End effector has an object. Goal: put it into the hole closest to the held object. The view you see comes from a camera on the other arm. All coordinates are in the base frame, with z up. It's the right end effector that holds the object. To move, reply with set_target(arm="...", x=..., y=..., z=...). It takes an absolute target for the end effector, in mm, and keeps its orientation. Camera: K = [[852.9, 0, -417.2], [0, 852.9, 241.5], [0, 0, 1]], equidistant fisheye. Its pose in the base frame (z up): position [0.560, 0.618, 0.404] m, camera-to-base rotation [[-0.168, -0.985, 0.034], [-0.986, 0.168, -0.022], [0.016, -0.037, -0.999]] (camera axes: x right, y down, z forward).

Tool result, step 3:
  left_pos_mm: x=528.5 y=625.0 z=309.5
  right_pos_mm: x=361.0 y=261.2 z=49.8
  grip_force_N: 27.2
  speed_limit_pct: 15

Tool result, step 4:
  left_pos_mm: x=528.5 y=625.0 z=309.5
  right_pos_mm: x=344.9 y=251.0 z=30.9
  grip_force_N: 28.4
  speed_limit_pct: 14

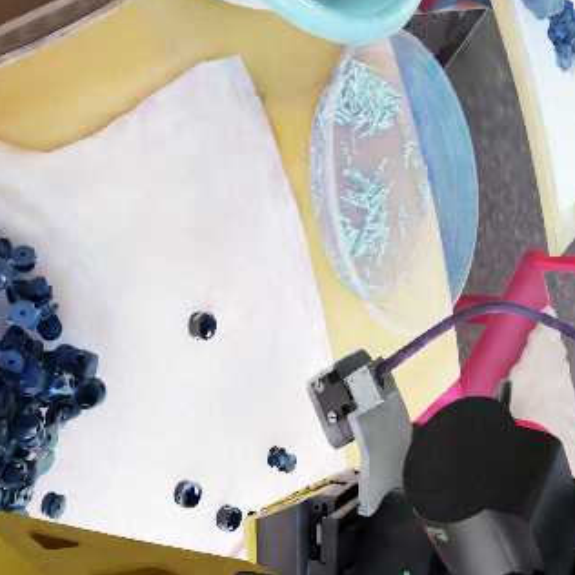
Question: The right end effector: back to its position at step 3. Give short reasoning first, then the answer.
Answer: Now at x=344.9 y=251.0 z=30.9
Move by x=16.1 y=10.2 z=18.9
x: 344.9 + 16.1 = 361.0
y: 251.0 + 10.2 = 261.2
z: 30.9 + 18.9 = 49.8
Answer: set_target(arm="right", x=361.0, y=261.2, z=49.8)
